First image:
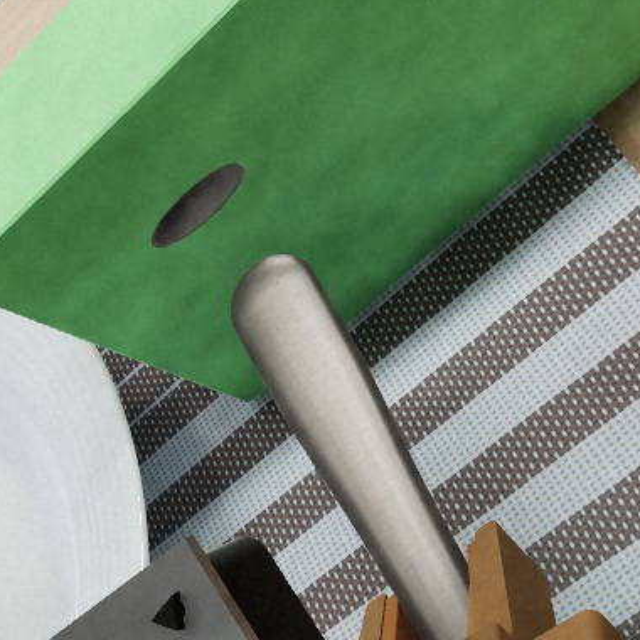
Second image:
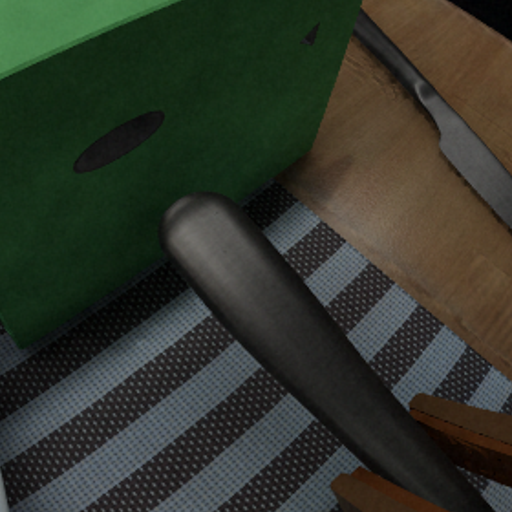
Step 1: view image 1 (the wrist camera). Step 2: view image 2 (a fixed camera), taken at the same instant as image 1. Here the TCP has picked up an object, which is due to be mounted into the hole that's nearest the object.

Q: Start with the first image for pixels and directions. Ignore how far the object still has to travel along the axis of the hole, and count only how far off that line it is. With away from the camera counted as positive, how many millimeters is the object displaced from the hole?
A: 4 mm

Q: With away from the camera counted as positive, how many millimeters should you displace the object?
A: -4 mm

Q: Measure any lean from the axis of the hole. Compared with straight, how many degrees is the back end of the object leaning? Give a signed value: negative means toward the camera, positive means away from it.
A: +8°

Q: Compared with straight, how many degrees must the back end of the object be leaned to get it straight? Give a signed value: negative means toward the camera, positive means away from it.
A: -8°

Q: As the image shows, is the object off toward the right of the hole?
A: Yes

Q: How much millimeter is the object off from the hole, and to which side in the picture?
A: 4 mm to the right

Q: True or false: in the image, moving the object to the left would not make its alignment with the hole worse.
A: True
